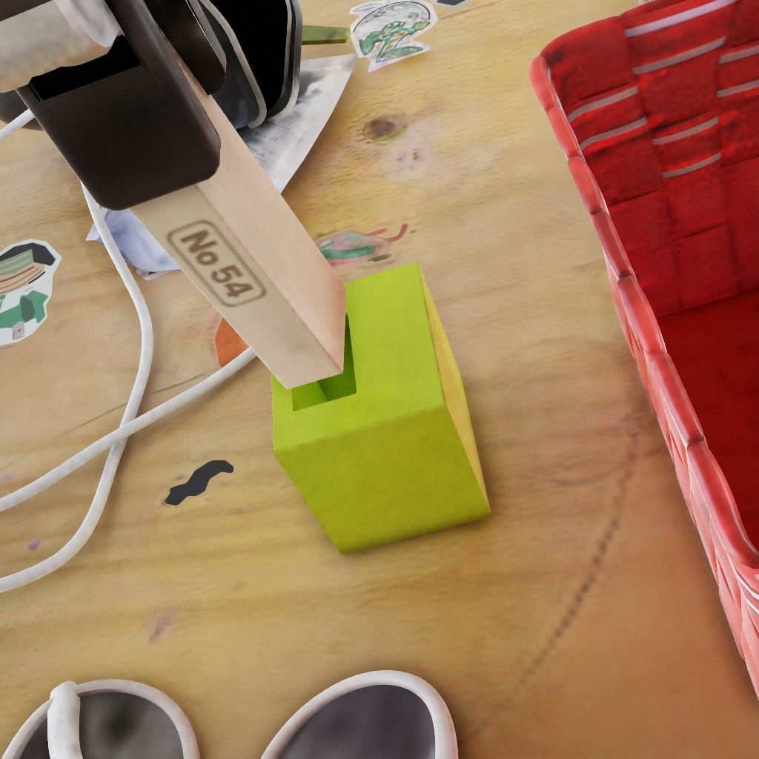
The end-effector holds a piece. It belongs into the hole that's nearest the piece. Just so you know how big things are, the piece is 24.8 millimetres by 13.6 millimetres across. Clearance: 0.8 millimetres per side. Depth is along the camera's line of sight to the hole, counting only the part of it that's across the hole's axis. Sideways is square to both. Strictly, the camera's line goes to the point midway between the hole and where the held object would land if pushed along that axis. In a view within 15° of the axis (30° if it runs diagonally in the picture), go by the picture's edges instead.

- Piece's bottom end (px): (317, 338)
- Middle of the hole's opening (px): (321, 360)
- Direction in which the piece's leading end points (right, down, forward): [0.42, 0.57, 0.70]
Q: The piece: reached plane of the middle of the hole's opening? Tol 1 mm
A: No
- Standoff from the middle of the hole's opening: 12.5 mm
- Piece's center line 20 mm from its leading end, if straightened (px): (283, 273)
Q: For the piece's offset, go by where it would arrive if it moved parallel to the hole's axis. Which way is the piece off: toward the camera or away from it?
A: Toward the camera, 6.4 mm.
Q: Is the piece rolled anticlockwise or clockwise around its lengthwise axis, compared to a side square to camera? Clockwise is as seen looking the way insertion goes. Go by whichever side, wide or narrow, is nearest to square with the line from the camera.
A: Clockwise
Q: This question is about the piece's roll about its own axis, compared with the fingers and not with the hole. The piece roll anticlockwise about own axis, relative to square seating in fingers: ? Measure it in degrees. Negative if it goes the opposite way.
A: -7
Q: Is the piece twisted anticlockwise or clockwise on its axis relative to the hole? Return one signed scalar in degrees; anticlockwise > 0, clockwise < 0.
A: -7
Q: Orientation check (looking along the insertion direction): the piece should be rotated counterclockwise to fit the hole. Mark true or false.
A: True
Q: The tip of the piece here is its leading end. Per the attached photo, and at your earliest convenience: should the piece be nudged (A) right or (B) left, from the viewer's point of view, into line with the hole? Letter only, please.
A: B
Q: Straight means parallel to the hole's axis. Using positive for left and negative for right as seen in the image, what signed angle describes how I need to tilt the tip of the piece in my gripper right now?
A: 8°
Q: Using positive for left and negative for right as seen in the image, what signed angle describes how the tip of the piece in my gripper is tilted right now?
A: -8°
